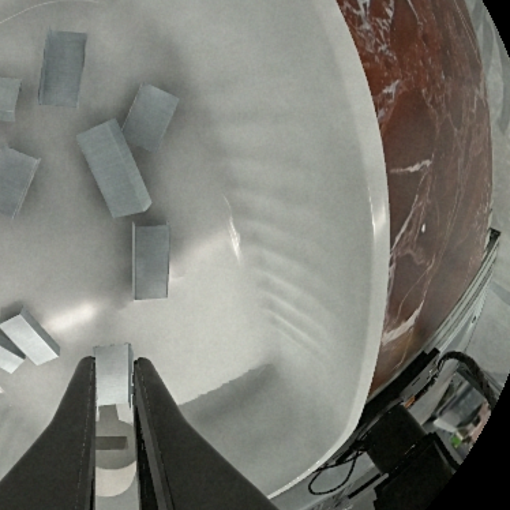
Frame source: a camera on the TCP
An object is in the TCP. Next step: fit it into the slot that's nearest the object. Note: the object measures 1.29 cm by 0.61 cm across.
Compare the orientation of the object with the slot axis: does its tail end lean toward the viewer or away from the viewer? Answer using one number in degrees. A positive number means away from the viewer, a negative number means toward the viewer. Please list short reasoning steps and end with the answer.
If it were straight, the object would be seen about 37° from end-on
It's seen about 42° from end-on
Its tail end leans 42 - 37 = 5° away from the viewer, so its leading end points toward the viewer
So: 5

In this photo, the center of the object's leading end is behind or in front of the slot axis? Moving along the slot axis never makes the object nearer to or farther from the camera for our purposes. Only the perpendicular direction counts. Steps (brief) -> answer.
Leading end at (113, 408), slot at (110, 443)
Gap along the axis ≈ 15.8 mm
Pushed straight in, it lands at (110, 430)
Its miss has a component of 12.7 px away from the viewer
Scale that way ≈ 1.95 px/mm
Offset = 12.7 / 1.95 = 6.5 mm
So: behind
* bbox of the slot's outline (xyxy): [93, 435, 128, 449]
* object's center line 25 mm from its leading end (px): (112, 360)
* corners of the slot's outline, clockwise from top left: (93, 436), (127, 435), (128, 449), (93, 449)
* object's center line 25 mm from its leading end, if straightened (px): (119, 364)
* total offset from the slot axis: 6.6 mm
